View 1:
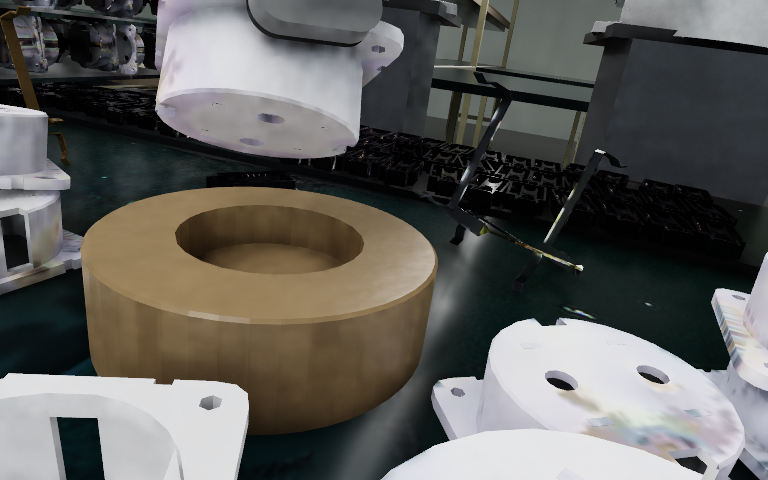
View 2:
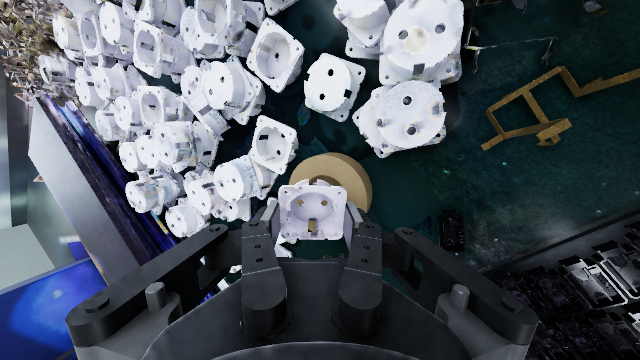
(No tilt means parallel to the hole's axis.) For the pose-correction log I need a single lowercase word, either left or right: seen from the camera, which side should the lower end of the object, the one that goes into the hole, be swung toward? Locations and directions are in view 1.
right
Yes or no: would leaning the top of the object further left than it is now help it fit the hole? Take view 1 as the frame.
yes
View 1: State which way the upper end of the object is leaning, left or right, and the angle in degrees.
Right, 4 degrees
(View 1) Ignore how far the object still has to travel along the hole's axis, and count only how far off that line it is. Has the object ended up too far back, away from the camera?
No
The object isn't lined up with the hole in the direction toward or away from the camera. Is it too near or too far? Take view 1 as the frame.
Too near
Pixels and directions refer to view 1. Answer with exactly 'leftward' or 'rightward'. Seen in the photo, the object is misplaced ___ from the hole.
leftward
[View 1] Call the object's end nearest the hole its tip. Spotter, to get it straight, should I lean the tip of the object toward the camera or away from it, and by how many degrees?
Away from the camera, 27°
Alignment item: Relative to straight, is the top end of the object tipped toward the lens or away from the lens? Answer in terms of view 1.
The top end is tipped 27° away from the lens.
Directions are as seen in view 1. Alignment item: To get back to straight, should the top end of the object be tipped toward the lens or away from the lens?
The top end should be tipped 27° toward the lens.
